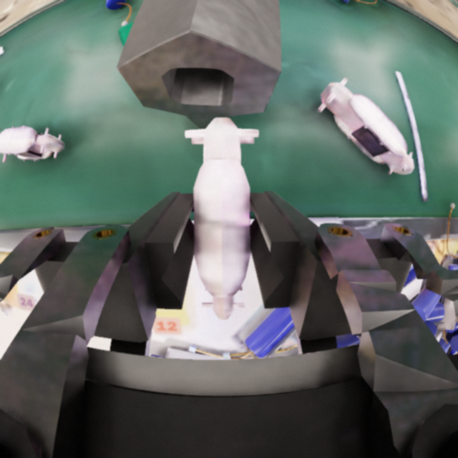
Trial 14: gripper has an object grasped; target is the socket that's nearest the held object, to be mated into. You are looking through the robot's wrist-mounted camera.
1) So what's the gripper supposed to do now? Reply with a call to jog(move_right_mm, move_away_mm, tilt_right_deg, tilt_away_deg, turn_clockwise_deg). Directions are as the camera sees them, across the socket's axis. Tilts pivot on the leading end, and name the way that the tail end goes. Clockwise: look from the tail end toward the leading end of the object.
jog(-12.5, -2.0, -6, -9, 0)
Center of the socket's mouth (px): [199, 88]
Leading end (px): [222, 121]
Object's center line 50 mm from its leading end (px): [222, 229]
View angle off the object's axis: 75.3°
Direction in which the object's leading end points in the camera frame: [0.00, -0.98, -0.21]
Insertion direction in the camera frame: [0.08, -1.00, -0.04]
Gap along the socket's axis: 15.3 mm
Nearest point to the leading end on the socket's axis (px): [195, 116]
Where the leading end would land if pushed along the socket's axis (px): [225, 93]
